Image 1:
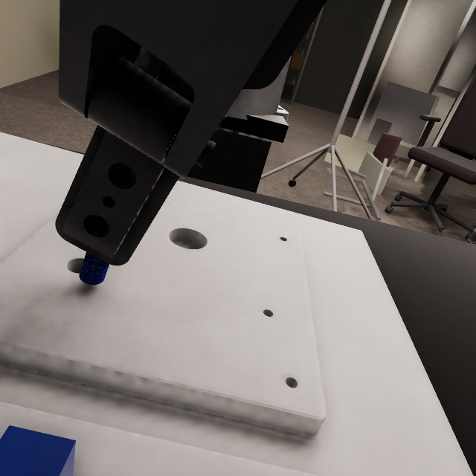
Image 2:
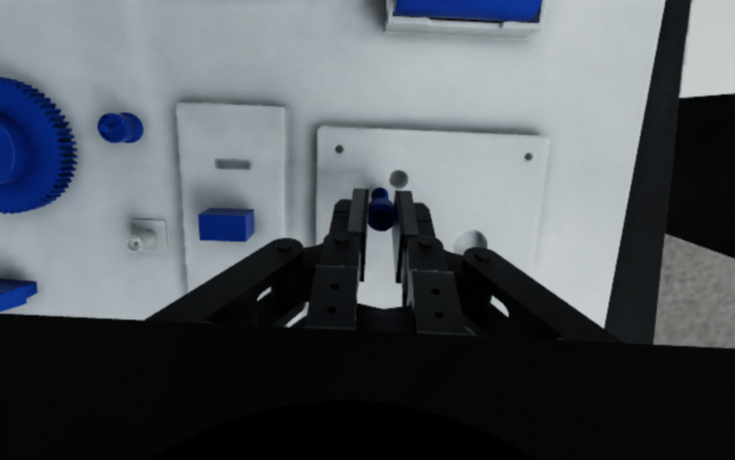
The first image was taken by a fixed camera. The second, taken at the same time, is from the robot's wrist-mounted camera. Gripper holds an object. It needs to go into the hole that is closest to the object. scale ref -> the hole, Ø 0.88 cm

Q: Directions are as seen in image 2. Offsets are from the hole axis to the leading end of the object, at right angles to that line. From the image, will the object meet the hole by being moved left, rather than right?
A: No
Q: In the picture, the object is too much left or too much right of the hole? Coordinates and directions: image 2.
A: Too much left
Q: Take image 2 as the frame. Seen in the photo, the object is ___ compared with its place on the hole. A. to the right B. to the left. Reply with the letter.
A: B
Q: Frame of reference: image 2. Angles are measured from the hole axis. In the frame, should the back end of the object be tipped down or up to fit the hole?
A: up
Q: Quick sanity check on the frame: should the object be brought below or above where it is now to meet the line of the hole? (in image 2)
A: Above
